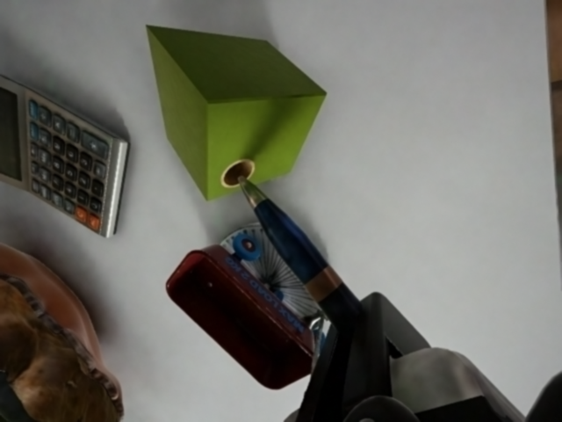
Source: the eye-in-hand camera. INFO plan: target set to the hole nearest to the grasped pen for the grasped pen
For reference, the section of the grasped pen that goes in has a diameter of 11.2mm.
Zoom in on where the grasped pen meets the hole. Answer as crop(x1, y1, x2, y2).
crop(180, 150, 310, 280)
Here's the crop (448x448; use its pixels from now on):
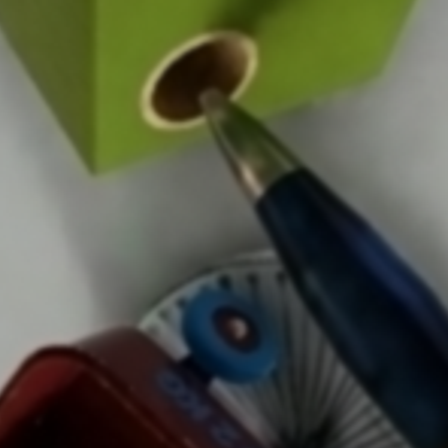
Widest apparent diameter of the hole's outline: 110 px
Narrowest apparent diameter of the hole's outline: 63 px
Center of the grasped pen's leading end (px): [208, 96]
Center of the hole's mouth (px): [201, 82]
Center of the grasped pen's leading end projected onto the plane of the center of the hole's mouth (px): [194, 77]
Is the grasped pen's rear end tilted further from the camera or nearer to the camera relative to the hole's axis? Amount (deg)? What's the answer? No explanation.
0°
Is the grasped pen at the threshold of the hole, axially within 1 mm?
No
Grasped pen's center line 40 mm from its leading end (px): [435, 387]
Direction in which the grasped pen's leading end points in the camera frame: [-0.60, -0.73, 0.32]
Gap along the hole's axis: 3.0 mm
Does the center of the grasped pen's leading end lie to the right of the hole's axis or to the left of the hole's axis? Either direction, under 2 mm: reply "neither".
neither
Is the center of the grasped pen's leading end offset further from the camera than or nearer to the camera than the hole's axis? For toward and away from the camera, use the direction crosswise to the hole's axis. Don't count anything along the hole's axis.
Nearer
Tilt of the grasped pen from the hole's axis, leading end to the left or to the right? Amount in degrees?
Left, 1°
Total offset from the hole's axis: 1.6 mm
